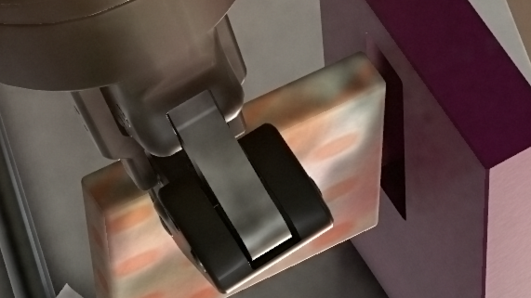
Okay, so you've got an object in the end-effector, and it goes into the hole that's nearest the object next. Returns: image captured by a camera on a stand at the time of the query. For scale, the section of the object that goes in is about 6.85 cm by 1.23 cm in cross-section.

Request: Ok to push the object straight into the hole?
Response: Not yet. Swing the object's tail end 4° away from the viewer, pivoting on its leading end. Then slide it straight in.
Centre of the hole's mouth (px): [386, 130]
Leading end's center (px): [371, 139]
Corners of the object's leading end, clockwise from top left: [362, 46], [388, 82], [380, 225], [356, 191]
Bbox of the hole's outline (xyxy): [365, 29, 406, 223]
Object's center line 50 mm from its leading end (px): [196, 227]
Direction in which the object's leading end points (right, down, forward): [0.83, -0.43, 0.35]
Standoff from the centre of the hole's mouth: 4.6 mm
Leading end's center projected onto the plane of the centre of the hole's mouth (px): [387, 131]
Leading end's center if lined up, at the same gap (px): [371, 139]
